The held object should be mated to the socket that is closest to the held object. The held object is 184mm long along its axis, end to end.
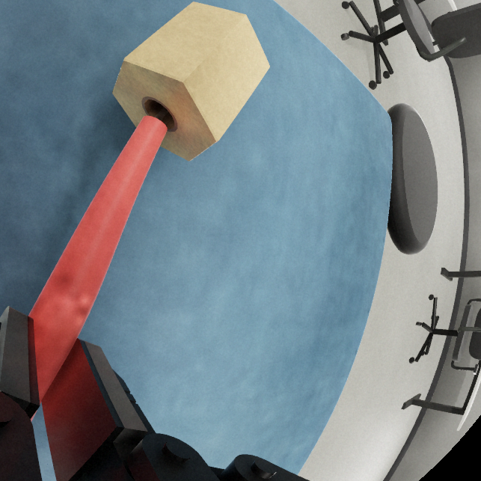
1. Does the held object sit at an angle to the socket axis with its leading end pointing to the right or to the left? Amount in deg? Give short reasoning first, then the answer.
Leading end at [154, 123]
50 mm back along its center line: [68, 283]
If it were straight, that would be at [29, 256]
The difference has a component of 47.8 px to the right
At about 3.98 px/mm, that's 47.8 / 3.98 = 12.0 mm
Its back end leans asin(12.0 / 50) = 14° that way, so its leading end points to the left
Final answer: 14° left
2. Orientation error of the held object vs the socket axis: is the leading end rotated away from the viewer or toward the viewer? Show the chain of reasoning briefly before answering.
If it were straight, the held object would be seen about 62° from end-on
It's seen about 65° from end-on
Its back end leans 65 - 62 = 3° away from the viewer, so its leading end points toward the viewer
Final answer: toward
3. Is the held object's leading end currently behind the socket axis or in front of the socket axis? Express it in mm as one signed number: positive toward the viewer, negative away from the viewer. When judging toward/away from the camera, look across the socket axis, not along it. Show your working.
Leading end at [154, 123], socket at [159, 114]
Gap along the axis ≈ 3.2 mm
Pushed straight in, it lands at [161, 116]
Its miss has a component of 0.3 px away from the viewer
Scale that way ≈ 1.7 px/mm
Offset = 0.3 / 1.7 = 0.2 mm
Final answer: -0.2
